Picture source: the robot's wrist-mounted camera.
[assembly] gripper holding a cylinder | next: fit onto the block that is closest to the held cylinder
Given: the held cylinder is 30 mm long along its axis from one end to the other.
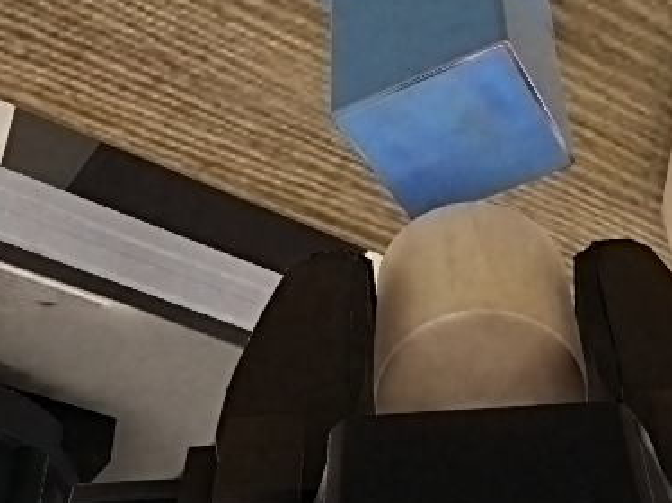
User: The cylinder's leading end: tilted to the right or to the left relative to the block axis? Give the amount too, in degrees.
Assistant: 0.5° right

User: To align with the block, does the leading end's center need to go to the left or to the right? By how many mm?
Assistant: 0 mm

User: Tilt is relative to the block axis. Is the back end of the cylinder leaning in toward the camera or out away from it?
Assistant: toward

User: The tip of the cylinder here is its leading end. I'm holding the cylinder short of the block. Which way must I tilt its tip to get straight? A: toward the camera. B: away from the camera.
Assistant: A

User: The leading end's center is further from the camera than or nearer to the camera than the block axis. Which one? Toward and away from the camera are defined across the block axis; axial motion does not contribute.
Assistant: further

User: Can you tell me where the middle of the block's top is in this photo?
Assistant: [457, 140]

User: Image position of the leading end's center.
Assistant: [471, 283]

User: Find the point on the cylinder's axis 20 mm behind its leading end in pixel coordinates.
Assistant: [477, 359]

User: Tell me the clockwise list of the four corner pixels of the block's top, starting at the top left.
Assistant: [324, 115], [506, 40], [582, 164], [414, 227]

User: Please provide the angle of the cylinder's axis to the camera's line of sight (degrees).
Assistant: 32.0

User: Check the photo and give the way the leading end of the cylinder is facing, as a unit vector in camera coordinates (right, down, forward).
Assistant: [-0.01, -0.45, 0.89]

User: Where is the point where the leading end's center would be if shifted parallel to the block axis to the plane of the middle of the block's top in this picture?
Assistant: [464, 209]

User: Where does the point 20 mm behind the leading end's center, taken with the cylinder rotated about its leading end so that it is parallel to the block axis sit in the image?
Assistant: [482, 393]

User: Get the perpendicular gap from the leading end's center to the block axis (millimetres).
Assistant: 16
